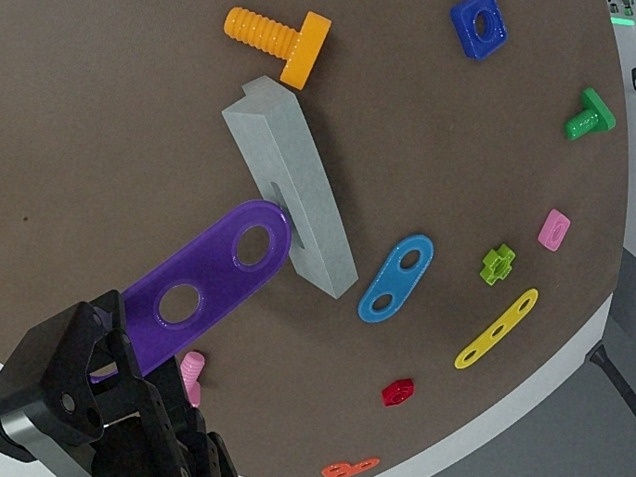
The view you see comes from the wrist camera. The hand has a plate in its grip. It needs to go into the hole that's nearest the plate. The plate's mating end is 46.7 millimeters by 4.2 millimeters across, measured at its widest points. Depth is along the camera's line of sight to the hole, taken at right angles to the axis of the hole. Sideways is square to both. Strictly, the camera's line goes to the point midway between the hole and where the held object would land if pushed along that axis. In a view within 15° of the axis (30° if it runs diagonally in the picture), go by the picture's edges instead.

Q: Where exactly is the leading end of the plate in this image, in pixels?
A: x=287, y=217

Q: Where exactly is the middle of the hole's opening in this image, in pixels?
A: x=288, y=217

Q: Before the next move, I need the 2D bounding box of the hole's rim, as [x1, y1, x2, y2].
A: [269, 180, 305, 250]

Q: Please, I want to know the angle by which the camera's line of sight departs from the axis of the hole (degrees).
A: 68.7

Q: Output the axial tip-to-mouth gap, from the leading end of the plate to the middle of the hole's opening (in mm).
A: 1.0

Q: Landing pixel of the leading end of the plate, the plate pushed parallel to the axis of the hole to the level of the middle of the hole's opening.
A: x=288, y=216

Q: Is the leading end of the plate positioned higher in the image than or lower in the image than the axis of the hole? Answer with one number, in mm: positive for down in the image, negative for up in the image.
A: -0.2

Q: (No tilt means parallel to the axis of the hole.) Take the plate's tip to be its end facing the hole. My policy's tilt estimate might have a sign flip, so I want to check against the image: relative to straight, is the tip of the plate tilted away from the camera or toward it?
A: The tip is tilted away from the camera.

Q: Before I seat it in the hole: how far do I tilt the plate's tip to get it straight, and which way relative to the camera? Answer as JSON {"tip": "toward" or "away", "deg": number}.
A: {"tip": "toward", "deg": 2.4}

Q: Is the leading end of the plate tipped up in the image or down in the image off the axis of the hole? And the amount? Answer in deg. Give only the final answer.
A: 1.1 degrees up

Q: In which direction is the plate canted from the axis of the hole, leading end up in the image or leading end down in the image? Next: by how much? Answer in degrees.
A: 1.1 degrees up
